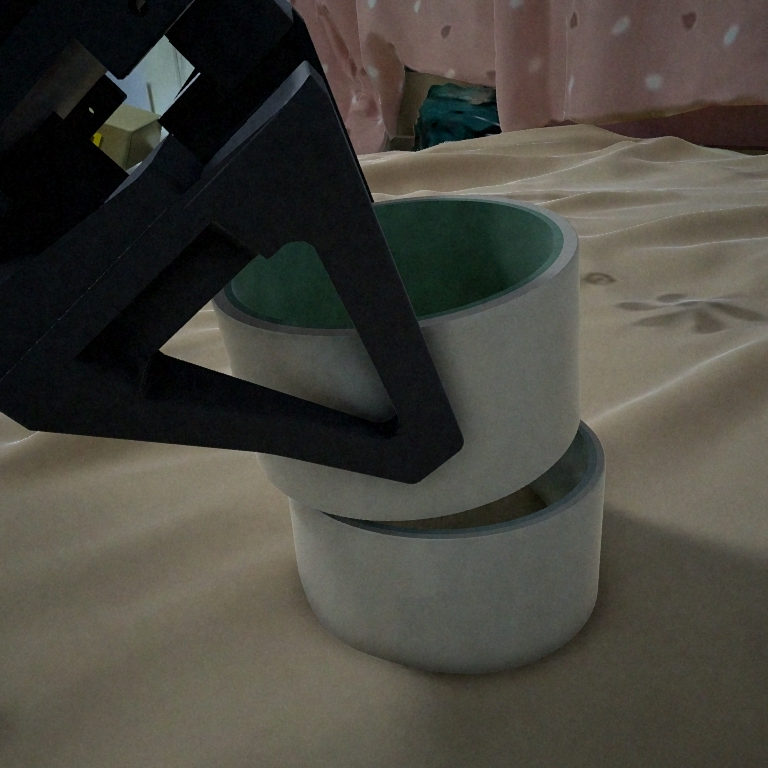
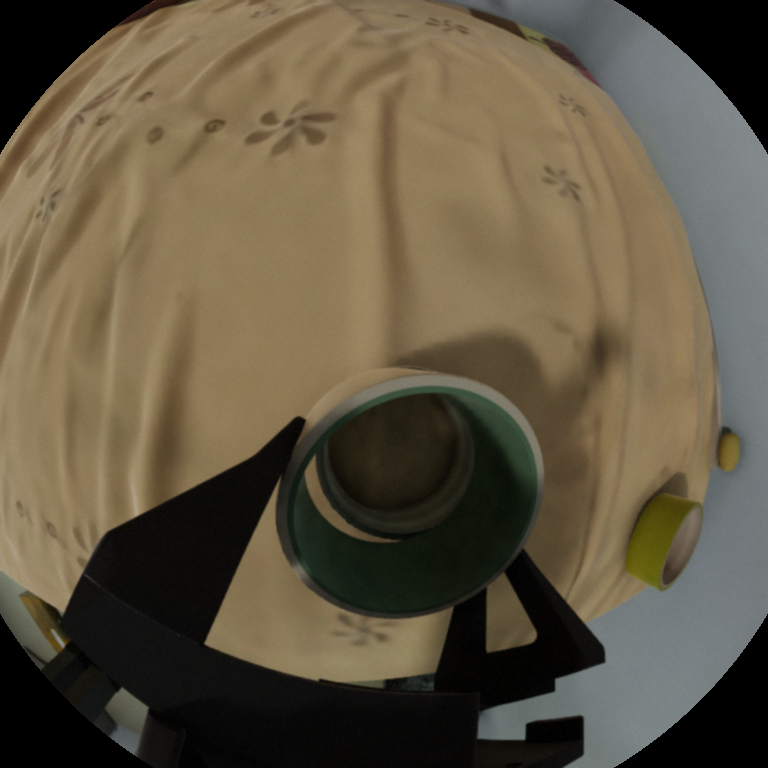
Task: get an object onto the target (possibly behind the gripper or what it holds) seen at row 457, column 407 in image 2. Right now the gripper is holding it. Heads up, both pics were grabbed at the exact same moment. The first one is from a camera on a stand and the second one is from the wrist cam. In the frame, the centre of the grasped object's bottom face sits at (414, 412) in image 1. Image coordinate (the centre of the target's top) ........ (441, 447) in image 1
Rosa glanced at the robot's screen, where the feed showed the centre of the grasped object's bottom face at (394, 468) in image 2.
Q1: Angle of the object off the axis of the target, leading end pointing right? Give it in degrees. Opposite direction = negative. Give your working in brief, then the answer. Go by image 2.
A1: Leading end at (394, 468)
30 mm back along its center line: (412, 498)
If it were straight, that would be at (407, 487)
The difference has a component of 4.8 px right
At about 2.89 px/mm, that's 4.8 / 2.89 = 1.7 mm
Its tail end leans asin(1.7 / 30) = 3° that way, so its leading end points left
Answer: -3

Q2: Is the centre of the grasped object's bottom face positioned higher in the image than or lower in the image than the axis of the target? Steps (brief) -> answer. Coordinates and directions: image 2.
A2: Leading end at (394, 468), target at (407, 457)
Gap along the axis ≈ 8.6 mm
Pushed straight on, it lands at (391, 464)
Its miss has a component of 6.7 px down in the image
Scale that way ≈ 2.12 px/mm
Offset = 6.7 / 2.12 = 3.2 mm
Answer: lower

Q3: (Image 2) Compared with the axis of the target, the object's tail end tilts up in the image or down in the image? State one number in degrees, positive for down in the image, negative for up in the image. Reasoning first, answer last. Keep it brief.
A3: Leading end at (394, 468)
30 mm back along its center line: (412, 498)
If it were straight, that would be at (407, 487)
The difference has a component of 11.7 px down in the image
At about 2.77 px/mm, that's 11.7 / 2.77 = 4.2 mm
Its tail end leans asin(4.2 / 30) = 8° that way, so its leading end points up in the image
Answer: 8

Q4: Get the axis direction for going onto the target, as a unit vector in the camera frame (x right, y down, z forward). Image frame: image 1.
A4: [0.06, 0.92, 0.39]

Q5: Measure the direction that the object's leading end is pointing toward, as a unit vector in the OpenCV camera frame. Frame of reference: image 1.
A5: [0.14, 0.85, 0.50]

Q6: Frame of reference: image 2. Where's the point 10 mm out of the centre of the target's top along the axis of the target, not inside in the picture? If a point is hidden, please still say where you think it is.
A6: (411, 461)

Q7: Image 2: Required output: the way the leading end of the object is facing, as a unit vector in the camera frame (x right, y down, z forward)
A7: [-0.17, -0.08, 0.98]

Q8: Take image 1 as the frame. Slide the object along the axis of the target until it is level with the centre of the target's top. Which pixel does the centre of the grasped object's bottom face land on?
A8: (415, 441)

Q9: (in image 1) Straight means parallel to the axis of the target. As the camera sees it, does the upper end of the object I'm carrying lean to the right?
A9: No

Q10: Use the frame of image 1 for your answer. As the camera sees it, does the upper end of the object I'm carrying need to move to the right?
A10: Yes
